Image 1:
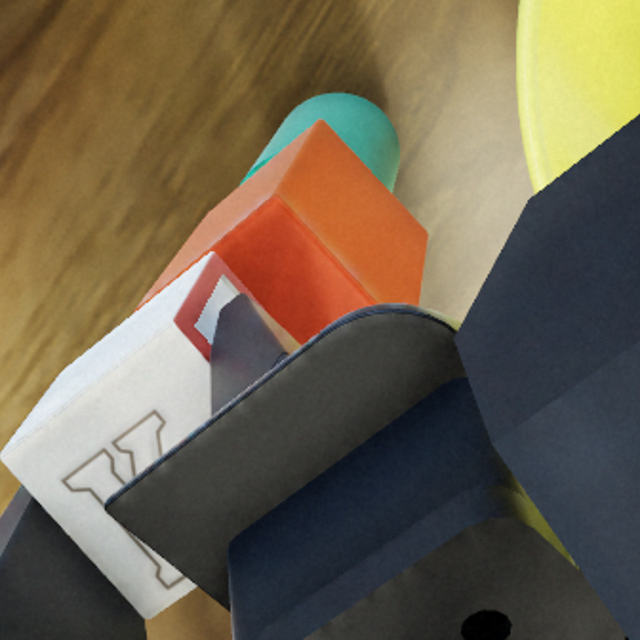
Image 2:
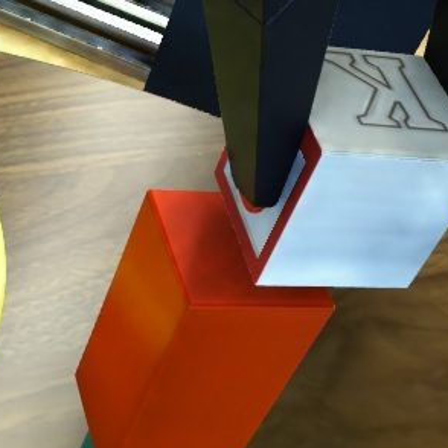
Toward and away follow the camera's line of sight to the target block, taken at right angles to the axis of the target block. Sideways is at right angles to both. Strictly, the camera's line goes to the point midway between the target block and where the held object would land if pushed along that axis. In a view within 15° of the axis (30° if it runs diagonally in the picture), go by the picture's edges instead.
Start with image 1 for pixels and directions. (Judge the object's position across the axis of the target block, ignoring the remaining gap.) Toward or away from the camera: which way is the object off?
Away from the camera

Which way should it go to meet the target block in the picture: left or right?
Right
